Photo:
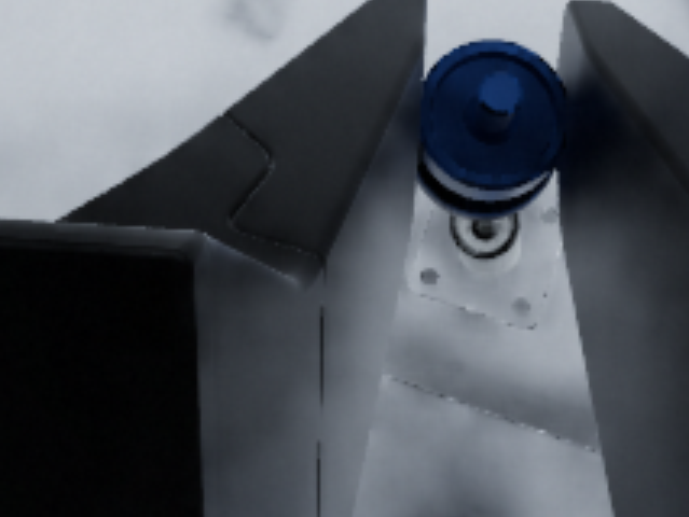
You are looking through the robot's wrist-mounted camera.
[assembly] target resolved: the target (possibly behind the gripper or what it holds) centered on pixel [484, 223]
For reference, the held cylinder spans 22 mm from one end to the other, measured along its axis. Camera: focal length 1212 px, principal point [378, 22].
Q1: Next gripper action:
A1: Swing the held cylinder's rear end 6° to the left and 3° toward the top of the picture, pivoting on its lower end. Move the held cylinder 1.0 mm to the left and 1.6 mm toward the bottom of the picture. Then slide it straight on.
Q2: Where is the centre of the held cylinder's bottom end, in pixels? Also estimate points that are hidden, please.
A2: [481, 146]
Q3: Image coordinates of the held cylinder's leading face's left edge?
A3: [406, 147]
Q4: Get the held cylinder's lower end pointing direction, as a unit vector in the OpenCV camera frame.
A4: [0.01, 0.29, 0.96]
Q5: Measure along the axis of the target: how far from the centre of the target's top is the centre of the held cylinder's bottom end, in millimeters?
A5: Unclear from nearly end-on: about 26 to 41 mm. A look from the side would settle it.
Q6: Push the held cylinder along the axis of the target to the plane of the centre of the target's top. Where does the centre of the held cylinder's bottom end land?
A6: [492, 209]
